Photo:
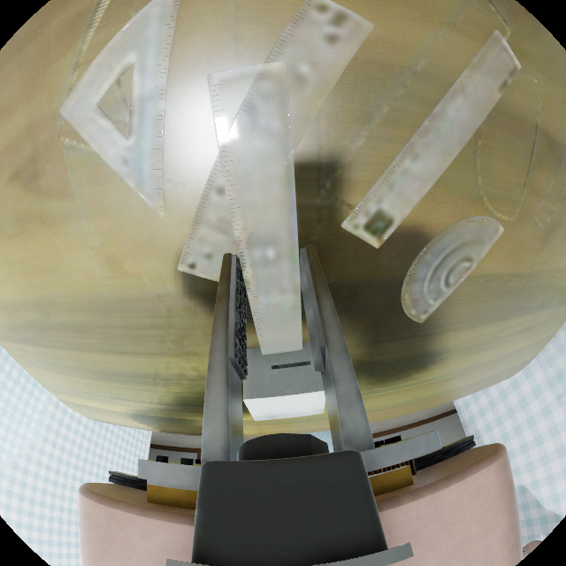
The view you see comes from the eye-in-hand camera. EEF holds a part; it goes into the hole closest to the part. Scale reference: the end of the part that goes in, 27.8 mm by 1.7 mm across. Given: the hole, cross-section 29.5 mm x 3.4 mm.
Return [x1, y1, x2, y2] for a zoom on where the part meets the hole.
[240, 230, 430, 420]
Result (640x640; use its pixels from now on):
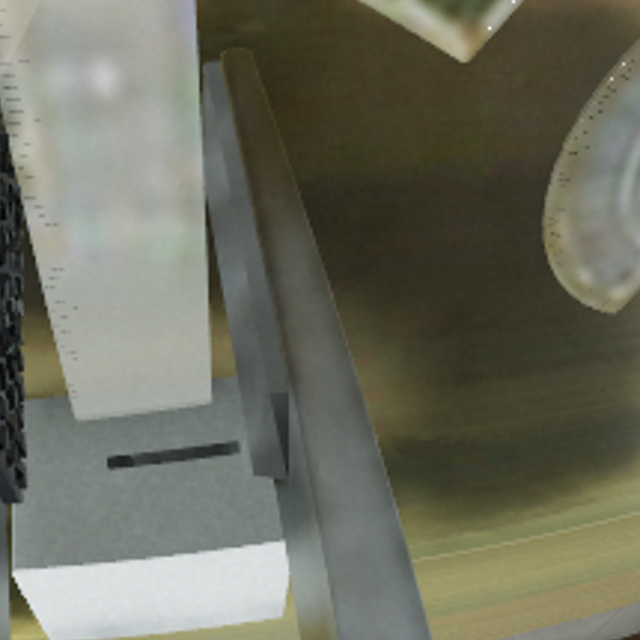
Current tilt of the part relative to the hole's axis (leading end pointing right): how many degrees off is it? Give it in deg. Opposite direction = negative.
-1
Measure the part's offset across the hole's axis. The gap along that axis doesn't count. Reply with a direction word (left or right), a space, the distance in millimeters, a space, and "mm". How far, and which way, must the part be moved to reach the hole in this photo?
right 5 mm
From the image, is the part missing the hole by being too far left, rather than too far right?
Yes
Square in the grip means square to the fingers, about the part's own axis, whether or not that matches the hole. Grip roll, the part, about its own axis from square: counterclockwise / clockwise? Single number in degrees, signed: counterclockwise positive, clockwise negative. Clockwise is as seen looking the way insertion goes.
0
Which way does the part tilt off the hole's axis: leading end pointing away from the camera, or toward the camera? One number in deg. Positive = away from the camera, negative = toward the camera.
0
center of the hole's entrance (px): (173, 455)
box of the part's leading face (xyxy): [77, 400, 208, 422]
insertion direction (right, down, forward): [0.09, 0.76, 0.65]
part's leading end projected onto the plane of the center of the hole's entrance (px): (150, 459)
